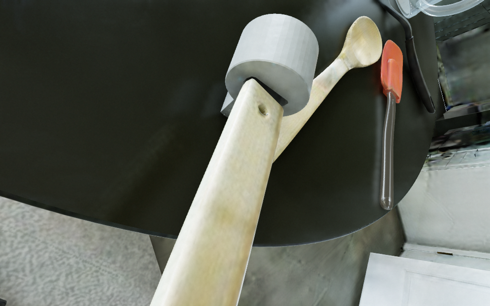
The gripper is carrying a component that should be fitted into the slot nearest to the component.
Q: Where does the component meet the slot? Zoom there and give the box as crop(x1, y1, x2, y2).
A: crop(140, 0, 440, 300)
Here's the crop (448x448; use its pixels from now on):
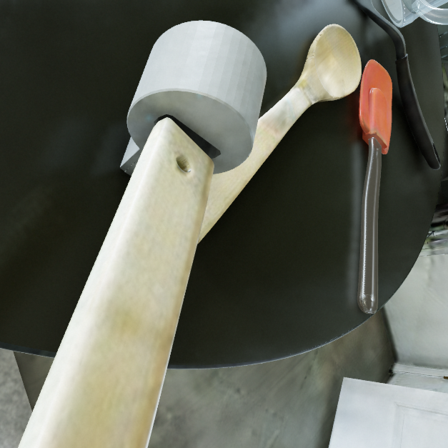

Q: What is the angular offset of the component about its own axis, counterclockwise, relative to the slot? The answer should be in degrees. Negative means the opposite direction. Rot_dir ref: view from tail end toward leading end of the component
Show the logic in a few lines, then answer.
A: Across its leading end, its midline runs from (161, 118) to (209, 165)
Matched to the slot, that would run from (160, 118) to (209, 165)
So it's rolled about 0°
Answer: 0

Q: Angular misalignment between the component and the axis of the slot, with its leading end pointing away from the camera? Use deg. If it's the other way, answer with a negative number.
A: +18

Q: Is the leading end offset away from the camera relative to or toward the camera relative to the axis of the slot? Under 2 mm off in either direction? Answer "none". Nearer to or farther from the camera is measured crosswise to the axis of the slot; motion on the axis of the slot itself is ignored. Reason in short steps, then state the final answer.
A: Leading end at (185, 142), slot at (187, 138)
Gap along the axis ≈ 4.9 mm
Pushed straight in, it lands at (189, 131)
Its miss has a component of 6.9 px toward the camera
Scale that way ≈ 1.72 px/mm
Offset = 6.9 / 1.72 = 4.0 mm
Answer: toward

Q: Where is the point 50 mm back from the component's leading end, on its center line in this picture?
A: (148, 249)

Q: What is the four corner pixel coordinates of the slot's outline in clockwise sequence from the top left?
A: (150, 123), (167, 111), (223, 153), (205, 162)

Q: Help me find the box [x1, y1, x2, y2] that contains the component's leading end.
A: [156, 115, 213, 167]

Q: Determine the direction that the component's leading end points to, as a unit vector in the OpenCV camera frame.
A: [0.25, -0.72, 0.65]

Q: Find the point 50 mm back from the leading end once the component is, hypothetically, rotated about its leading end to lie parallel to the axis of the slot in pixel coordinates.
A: (148, 274)
